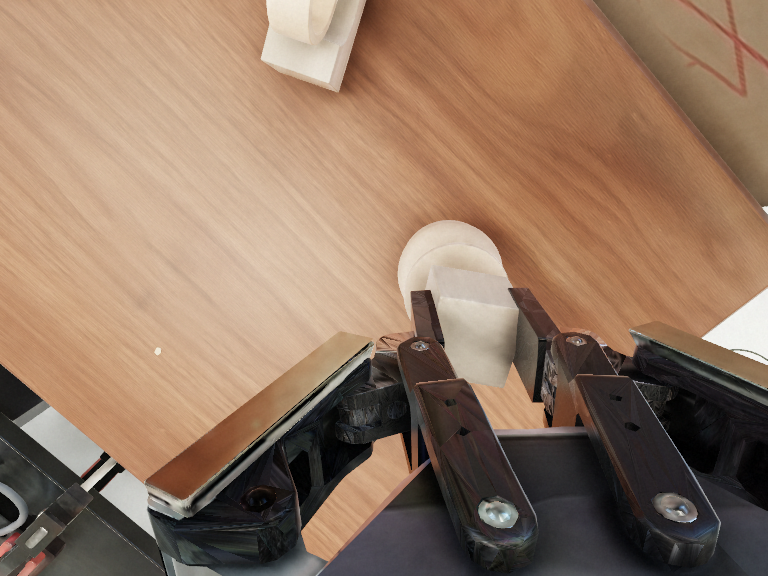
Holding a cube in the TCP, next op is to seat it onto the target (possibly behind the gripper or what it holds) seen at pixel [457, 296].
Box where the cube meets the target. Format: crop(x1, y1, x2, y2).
crop(360, 210, 560, 410)
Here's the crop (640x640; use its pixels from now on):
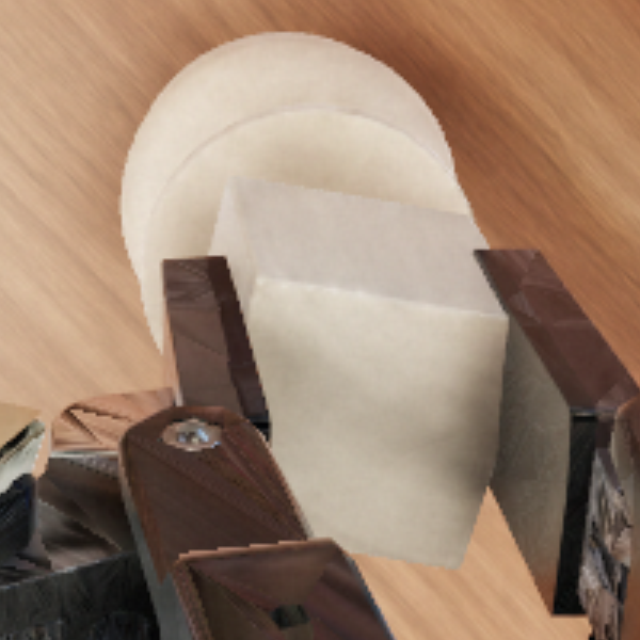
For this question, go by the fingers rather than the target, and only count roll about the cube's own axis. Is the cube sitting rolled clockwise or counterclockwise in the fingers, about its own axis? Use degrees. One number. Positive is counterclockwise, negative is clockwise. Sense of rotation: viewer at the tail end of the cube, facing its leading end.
-13
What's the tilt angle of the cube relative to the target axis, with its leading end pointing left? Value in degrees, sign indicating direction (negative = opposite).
0
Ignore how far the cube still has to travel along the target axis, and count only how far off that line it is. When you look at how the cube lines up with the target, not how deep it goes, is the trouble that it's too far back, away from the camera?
Yes
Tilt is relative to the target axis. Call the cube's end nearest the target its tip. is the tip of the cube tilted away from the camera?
no
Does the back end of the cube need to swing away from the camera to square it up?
No
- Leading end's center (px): [319, 305]
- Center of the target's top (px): [310, 278]
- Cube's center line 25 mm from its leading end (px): [352, 406]
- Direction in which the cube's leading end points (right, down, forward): [0.01, -0.37, 0.93]
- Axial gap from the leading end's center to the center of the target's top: 5.2 mm
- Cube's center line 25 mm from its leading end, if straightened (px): [341, 376]
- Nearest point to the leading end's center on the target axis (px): [314, 290]
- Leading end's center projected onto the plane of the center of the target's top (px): [315, 293]
